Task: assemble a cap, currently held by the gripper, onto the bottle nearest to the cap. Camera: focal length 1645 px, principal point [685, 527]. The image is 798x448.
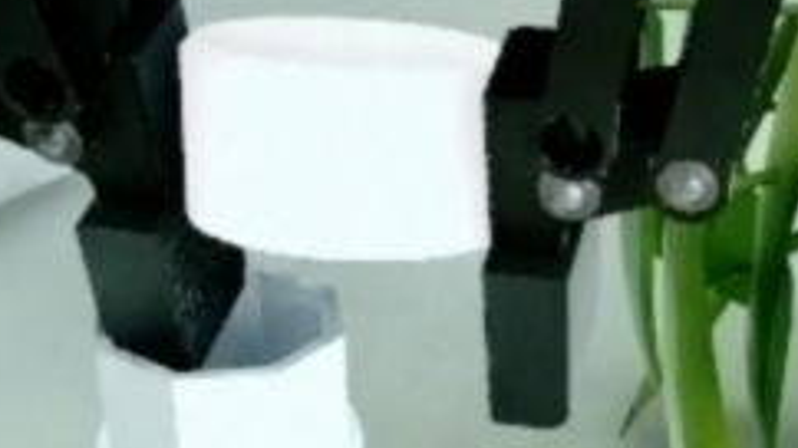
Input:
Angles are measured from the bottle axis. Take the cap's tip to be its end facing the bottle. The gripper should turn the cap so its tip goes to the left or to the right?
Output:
So the tip goes to the right.

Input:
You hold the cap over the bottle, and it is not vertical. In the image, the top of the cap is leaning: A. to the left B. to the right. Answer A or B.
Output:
B

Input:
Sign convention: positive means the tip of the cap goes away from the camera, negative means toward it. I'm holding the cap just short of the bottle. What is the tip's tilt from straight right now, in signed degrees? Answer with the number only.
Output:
-10

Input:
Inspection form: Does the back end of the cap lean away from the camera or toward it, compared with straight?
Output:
The back end leans 10° away from the camera.

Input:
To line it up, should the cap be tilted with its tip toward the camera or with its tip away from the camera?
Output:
Tilt it 10° with its tip away from the camera.

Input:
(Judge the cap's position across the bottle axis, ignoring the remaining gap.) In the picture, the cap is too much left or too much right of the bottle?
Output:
Too much right
